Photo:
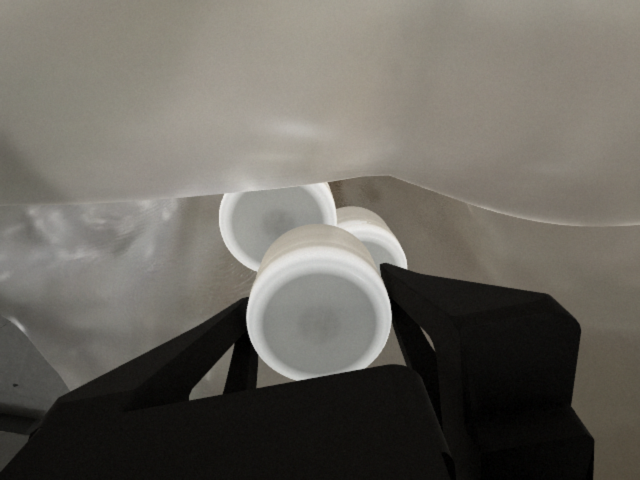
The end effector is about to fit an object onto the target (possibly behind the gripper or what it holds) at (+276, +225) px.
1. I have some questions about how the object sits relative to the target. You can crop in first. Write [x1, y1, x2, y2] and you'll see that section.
[100, 30, 470, 400]
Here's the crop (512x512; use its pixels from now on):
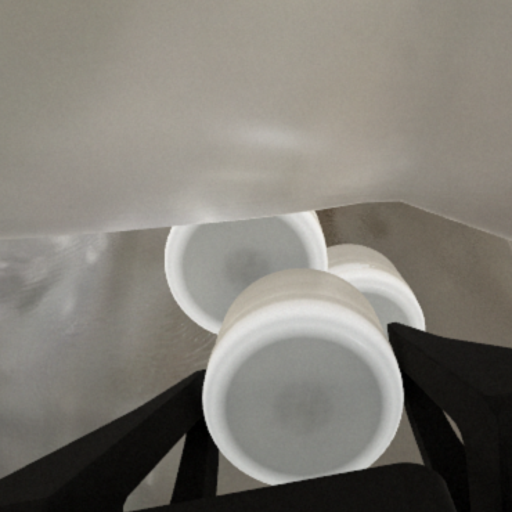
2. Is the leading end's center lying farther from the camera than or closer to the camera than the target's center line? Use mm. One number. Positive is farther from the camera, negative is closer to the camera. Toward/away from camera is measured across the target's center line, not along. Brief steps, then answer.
Leading end at (301, 346), target at (244, 270)
Gap along the axis ≈ 3.0 mm
Pushed straight on, it lands at (300, 342)
Its miss has a component of 69.8 px farther from the camera
Scale that way ≈ 2.82 px/mm
Offset = 69.8 / 2.82 = 24.8 mm
Answer: 24.8
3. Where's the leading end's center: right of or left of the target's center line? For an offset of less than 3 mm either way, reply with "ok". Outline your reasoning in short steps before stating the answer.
Leading end at (301, 346), target at (244, 270)
Gap along the axis ≈ 3.0 mm
Pushed straight on, it lands at (300, 342)
Its miss has a component of 58.6 px right
Scale that way ≈ 3.08 px/mm
Offset = 58.6 / 3.08 = 19.0 mm
Answer: right
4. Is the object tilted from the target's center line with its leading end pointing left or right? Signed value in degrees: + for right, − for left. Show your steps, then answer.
Leading end at (301, 346)
30 mm back along its center line: (303, 391)
If it were straight, that would be at (305, 398)
The difference has a component of 2.4 px left
At about 3.66 px/mm, that's 2.4 / 3.66 = 0.7 mm
Its tail end leans asin(0.7 / 30) = 1° that way, so its leading end points right
Answer: 1
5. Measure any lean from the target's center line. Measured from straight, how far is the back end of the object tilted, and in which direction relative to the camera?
4°, toward the camera
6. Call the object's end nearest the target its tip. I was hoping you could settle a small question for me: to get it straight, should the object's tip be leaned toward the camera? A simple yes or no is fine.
Yes
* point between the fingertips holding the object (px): (300, 366)
